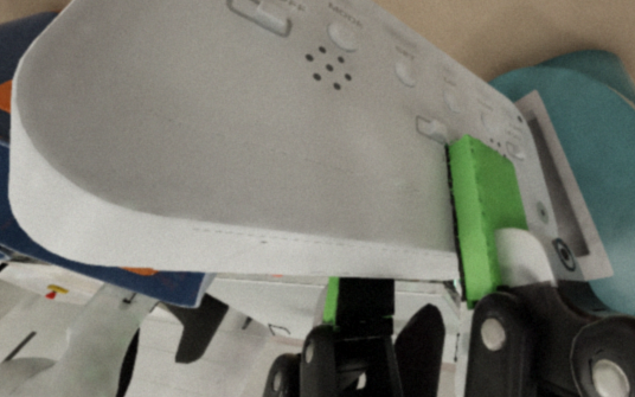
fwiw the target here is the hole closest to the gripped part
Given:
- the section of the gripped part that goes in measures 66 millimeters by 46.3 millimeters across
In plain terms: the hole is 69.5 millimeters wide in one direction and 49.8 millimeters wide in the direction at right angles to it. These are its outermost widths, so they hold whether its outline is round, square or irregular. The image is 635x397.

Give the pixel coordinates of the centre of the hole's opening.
(515, 191)
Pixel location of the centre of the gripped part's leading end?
(501, 193)
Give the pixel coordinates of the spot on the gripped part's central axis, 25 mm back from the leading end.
(467, 180)
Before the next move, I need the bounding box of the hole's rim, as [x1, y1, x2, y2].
[465, 107, 591, 275]
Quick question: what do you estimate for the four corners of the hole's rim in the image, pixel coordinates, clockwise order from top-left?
(465, 148), (532, 107), (591, 256), (498, 275)
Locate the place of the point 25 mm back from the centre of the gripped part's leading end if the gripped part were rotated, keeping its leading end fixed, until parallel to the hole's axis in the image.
(464, 192)
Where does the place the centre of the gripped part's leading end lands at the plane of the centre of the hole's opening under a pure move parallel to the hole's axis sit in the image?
(519, 193)
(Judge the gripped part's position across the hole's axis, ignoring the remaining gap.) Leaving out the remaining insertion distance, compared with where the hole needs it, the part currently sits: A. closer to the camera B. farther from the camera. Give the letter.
A
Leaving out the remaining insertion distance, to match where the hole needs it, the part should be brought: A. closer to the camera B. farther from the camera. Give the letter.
B
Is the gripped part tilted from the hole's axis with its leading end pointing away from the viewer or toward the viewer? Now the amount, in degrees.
4 degrees away
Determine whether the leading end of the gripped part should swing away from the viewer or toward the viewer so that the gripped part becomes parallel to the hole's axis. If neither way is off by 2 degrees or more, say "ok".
toward
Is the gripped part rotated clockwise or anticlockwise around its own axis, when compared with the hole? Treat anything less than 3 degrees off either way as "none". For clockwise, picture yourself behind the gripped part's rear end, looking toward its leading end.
none
